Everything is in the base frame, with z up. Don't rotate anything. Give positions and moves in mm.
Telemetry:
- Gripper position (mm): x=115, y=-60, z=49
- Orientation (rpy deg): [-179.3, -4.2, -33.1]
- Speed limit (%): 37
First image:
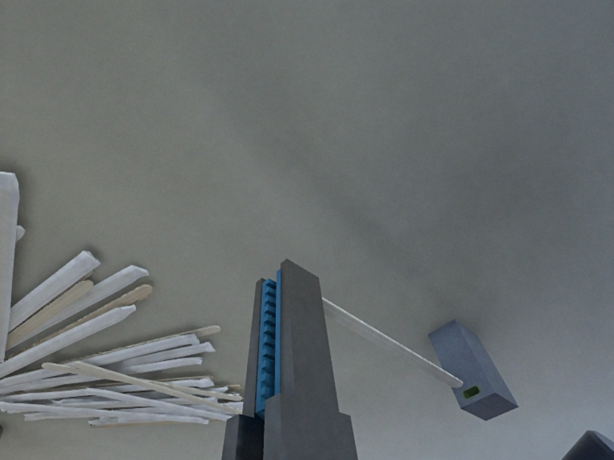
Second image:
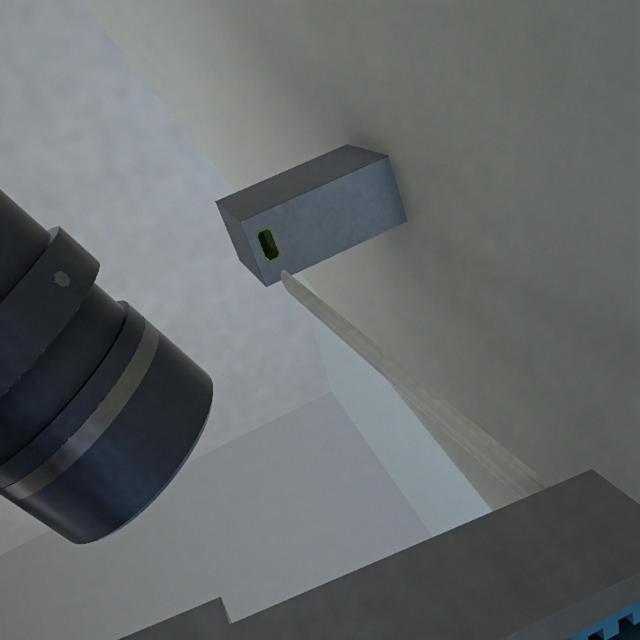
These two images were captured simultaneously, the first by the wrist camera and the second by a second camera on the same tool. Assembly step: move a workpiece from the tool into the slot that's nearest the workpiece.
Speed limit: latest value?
37%
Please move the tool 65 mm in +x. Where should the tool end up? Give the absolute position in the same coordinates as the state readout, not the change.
x=180, y=-60, z=49
